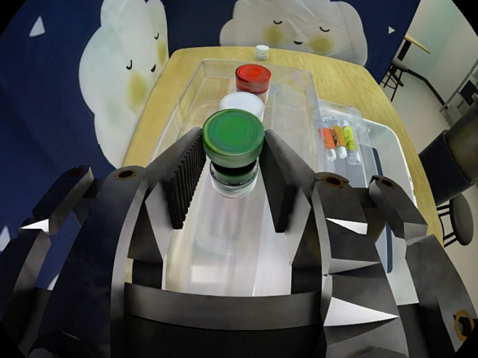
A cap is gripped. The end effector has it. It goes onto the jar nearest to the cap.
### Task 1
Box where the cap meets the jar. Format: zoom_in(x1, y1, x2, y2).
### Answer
zoom_in(190, 90, 290, 190)
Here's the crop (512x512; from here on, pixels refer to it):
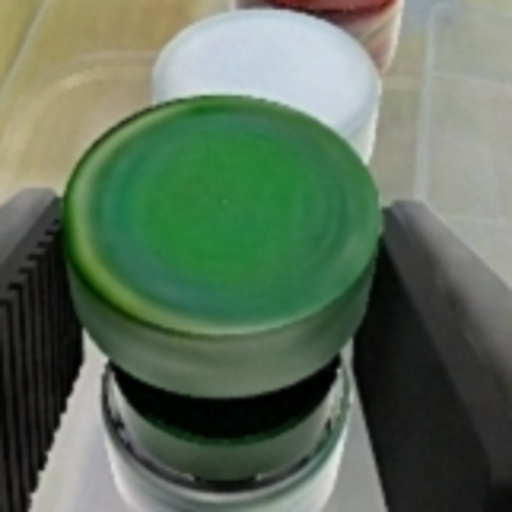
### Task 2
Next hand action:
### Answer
Move the cap 3 mm closer to the camera. Then slide it straight on.
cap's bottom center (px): (220, 269)
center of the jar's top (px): (224, 343)
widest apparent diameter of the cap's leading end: 300 px
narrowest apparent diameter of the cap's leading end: 238 px
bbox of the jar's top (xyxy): [108, 252, 340, 446]
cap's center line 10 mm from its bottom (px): (221, 211)
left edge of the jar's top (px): (107, 344)
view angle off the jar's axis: 33°
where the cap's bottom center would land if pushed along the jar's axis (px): (221, 324)
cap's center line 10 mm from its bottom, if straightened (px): (220, 210)
